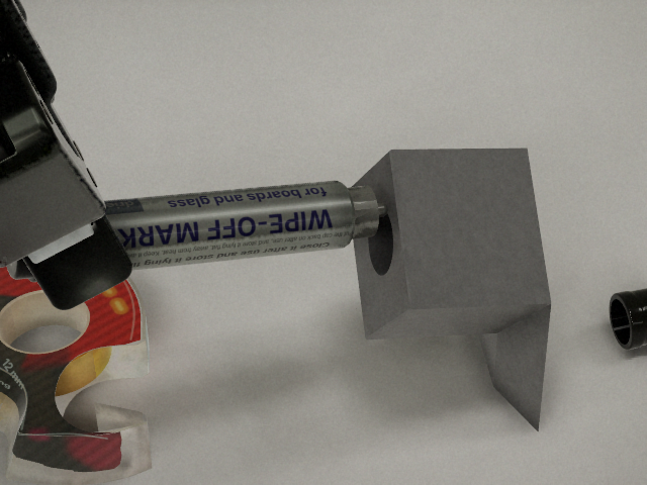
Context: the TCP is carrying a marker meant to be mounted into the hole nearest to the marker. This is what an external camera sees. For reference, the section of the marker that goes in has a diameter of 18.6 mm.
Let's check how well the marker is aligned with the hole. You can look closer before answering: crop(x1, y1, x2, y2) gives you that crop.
crop(160, 50, 470, 360)
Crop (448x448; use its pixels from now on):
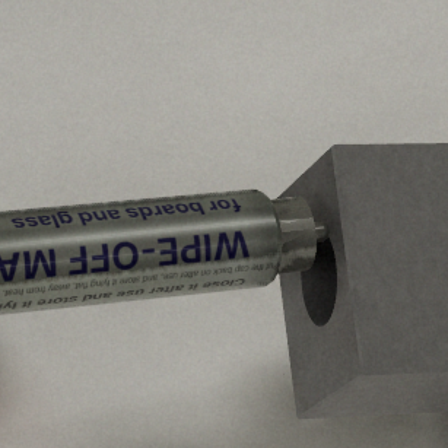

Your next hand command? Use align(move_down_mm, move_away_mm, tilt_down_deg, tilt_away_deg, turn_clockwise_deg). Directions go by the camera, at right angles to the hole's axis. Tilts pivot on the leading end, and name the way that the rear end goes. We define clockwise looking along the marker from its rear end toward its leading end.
align(8.8, 9.5, -4, 4, 0)

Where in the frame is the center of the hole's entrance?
[318, 276]

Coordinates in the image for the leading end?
[328, 230]

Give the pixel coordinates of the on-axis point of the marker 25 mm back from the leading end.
[207, 242]

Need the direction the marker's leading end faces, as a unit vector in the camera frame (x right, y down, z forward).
[0.91, -0.10, 0.40]

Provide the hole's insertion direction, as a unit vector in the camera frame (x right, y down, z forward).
[0.94, -0.03, 0.33]

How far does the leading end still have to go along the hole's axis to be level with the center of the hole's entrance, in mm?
1.5 mm

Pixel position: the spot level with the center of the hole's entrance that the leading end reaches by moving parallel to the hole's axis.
[335, 230]
